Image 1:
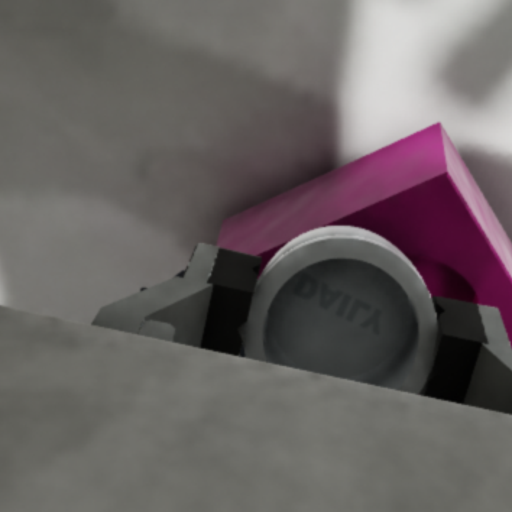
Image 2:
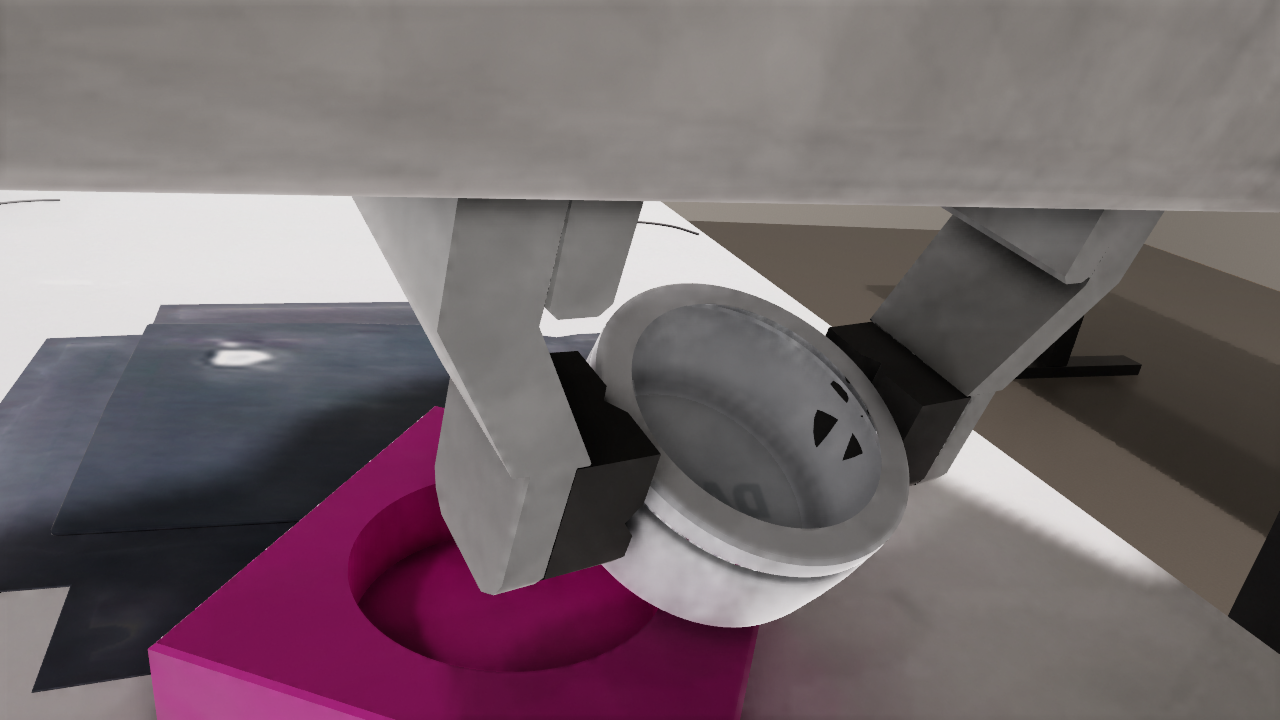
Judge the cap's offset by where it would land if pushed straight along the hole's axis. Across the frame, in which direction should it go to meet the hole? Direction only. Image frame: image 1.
right
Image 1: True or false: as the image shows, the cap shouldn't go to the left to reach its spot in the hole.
True
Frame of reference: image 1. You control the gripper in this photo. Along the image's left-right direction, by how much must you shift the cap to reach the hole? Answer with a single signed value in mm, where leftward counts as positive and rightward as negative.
-14.3 mm
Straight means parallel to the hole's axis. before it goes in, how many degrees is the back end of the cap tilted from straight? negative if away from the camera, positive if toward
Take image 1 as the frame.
+27°
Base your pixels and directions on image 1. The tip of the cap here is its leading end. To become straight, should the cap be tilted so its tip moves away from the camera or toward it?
It should be tilted so its tip moves toward the camera.
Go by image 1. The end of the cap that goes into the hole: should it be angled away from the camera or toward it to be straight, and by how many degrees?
Toward the camera, 27°
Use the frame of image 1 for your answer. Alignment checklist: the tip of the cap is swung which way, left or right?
left
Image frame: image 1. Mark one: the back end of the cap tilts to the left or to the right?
right
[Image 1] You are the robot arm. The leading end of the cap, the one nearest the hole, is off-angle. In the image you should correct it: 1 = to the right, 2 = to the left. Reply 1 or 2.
1
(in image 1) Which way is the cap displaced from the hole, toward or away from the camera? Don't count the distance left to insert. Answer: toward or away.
toward
